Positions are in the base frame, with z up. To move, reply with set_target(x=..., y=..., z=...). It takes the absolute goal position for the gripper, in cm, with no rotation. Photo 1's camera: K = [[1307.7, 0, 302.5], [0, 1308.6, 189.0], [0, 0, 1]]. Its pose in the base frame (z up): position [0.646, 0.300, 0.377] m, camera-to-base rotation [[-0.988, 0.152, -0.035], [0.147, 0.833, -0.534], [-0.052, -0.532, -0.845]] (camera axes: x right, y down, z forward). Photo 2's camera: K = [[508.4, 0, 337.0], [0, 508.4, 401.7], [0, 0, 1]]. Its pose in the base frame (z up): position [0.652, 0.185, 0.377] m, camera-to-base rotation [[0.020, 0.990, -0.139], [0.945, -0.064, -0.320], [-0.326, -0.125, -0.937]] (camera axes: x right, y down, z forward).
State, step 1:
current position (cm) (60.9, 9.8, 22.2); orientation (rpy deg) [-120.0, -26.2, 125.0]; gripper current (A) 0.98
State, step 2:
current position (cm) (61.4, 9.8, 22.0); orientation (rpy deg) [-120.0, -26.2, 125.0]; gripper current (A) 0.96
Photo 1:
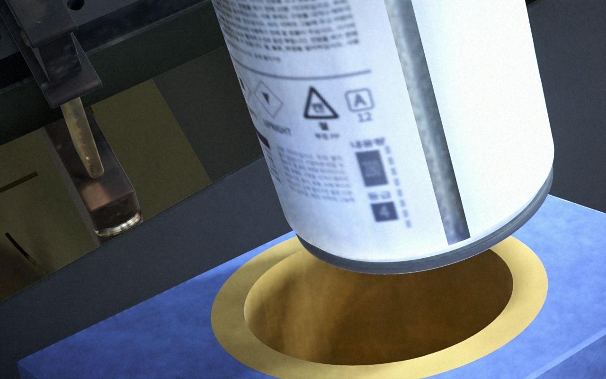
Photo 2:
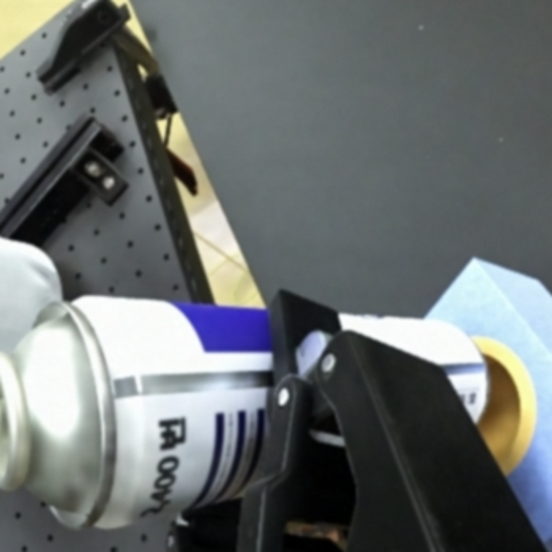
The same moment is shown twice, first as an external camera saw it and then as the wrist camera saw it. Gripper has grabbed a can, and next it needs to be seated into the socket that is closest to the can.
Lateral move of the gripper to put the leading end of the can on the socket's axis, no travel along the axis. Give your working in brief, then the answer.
Now at (61.4, 9.8, 22.0)
Move by (1.3, 0.1, 0.0)
x: 61.4 + 1.3 = 62.7
y: 9.8 + 0.1 = 9.9
z: 22.0 + 0.0 = 22.0
=> set_target(x=62.7, y=9.9, z=22.0)
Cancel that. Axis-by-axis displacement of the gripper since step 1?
(0.5, 0.0, -0.2)
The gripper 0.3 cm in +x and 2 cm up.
set_target(x=61.7, y=9.8, z=24.0)
